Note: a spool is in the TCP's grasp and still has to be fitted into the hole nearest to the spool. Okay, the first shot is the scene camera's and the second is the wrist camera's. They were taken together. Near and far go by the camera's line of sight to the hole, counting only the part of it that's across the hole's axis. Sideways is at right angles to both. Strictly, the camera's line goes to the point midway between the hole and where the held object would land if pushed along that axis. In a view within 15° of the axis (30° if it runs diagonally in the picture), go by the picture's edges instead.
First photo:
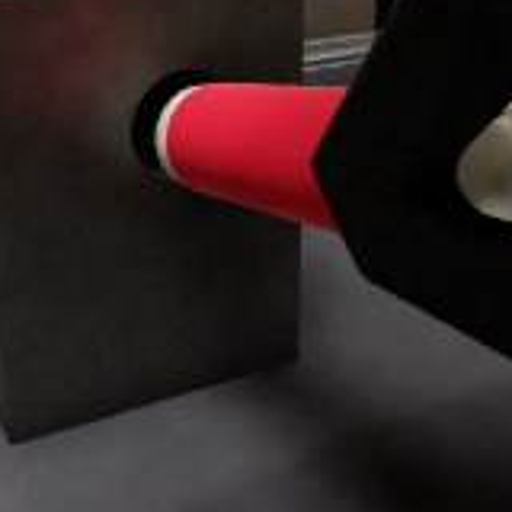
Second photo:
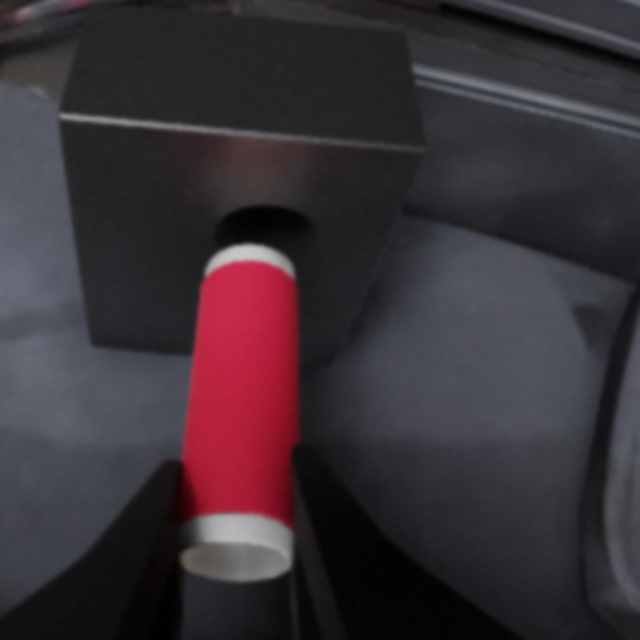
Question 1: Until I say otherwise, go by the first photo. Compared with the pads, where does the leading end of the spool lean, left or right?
Right
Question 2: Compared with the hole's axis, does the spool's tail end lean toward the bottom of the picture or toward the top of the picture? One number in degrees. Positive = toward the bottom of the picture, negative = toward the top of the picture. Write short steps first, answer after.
Leading end at x=201, y=136
50 mm back along its center line: x=456, y=178
If it were straight, that would be at x=464, y=265
The difference has a component of 74.3 px toward the top of the picture
At about 9.78 px/mm, that's 74.3 / 9.78 = 7.6 mm
Its tail end leans asin(7.6 / 50) = 9° that way, so its leading end points toward the bottom of the picture
=> -9
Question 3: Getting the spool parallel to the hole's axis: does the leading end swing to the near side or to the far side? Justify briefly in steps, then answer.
Leading end at x=201, y=136
50 mm back along its center line: x=456, y=178
If it were straight, that would be at x=464, y=265
The difference has a component of 43.5 px to the near side
At about 6.98 px/mm, that's 43.5 / 6.98 = 6.2 mm
Its tail end leans asin(6.2 / 50) = 7° that way, so its leading end points to the far side
=> Near side
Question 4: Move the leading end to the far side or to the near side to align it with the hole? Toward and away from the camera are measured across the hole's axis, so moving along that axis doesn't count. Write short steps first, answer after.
The first photo: leading end at x=201, y=136, hole at x=184, y=125
The second photo: leading end at x=250, y=274, hole at x=265, y=237
Let g be the gap along the axis, d the offset away from the first photo's camera, and s the offset downward in the first photo
s ≈ 0.4 mm
In the first photo it looks 3.2 mm out along the axis: 0.57 g + 0.82 d = 3.2
In the second photo it looks 7.2 mm out along the axis: 0.82 g + 0.37 d + 0.44 s = 7.2
Solving: g = 9.9 mm, d = -3.0 mm
=> Far side
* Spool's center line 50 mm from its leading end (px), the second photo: x=237, y=517
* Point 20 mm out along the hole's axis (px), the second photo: x=262, y=326
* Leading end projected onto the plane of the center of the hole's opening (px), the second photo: x=252, y=231
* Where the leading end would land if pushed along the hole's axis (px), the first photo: x=170, y=120
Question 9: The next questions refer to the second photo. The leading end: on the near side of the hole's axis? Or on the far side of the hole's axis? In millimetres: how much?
Near side, 1.7 mm
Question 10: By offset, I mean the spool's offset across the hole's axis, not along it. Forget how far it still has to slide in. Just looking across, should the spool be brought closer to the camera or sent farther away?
farther away
